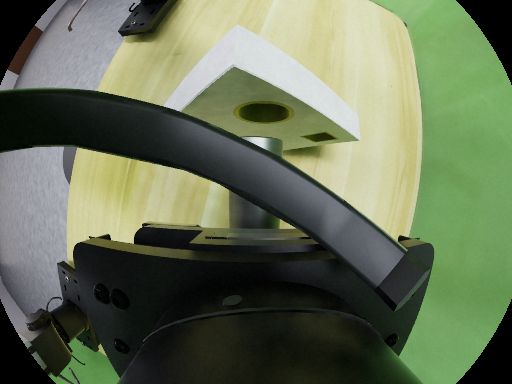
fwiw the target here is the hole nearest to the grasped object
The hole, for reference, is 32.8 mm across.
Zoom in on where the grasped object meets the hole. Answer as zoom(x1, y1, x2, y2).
zoom(150, 40, 350, 240)
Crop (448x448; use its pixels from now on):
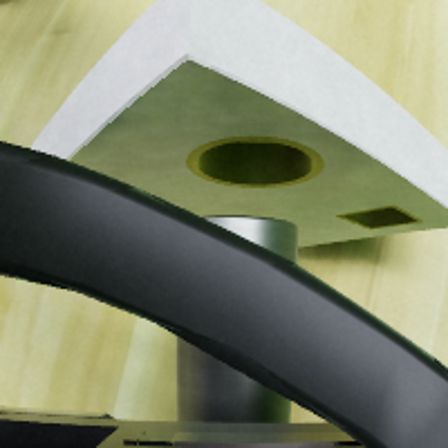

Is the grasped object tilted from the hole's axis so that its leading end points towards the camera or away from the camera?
towards

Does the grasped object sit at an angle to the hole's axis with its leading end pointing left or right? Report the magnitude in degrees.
0 deg

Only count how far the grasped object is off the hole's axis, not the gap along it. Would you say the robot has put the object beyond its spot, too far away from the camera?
No

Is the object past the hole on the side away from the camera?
No
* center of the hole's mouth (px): (255, 165)
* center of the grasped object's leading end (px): (238, 223)
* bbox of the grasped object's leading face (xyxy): [178, 215, 298, 230]
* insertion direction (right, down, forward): [0.02, -1.00, -0.02]
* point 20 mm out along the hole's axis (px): (254, 233)
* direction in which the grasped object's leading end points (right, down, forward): [0.03, -0.99, -0.15]
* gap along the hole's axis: 18.2 mm
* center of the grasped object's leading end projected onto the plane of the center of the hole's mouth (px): (239, 161)
